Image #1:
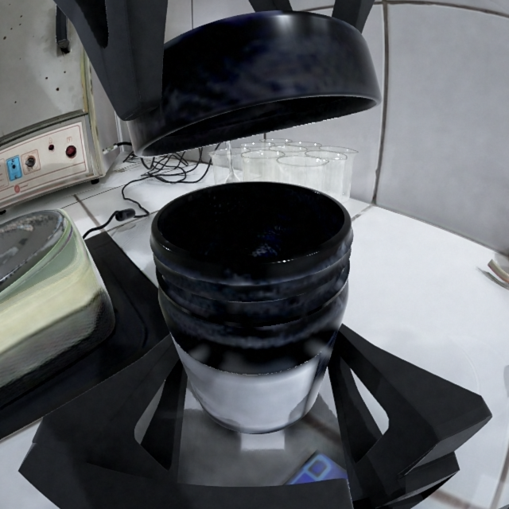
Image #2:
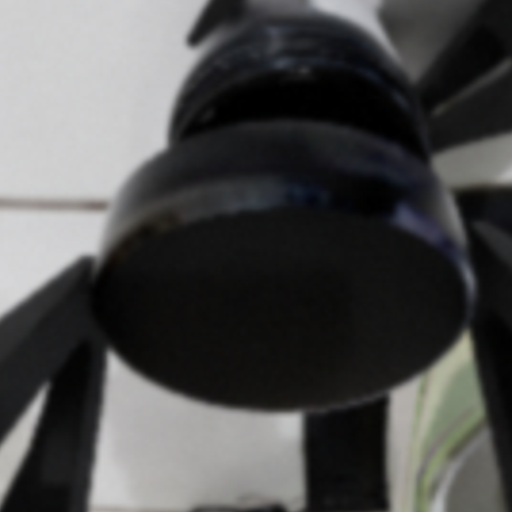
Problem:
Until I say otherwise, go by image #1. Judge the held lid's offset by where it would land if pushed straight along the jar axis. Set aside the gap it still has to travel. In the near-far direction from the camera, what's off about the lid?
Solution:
It's too far from the camera.
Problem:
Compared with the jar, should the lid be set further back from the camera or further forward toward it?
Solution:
Further forward
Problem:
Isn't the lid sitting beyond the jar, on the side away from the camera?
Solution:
Yes
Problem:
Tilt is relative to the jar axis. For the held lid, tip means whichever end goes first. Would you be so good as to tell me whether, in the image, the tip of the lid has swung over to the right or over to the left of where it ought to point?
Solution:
It has swung 11.2° over to the right.
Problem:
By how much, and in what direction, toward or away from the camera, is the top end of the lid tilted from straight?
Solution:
10.5° away from the camera
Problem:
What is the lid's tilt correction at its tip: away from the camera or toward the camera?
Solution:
The tip needs 10.5° away from the camera.
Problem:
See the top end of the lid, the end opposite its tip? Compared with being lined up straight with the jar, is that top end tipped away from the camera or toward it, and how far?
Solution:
Away from the camera, 10.5 degrees.
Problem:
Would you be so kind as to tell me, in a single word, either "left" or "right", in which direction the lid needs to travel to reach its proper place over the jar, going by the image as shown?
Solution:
left
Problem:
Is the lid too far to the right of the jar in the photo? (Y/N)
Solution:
Y
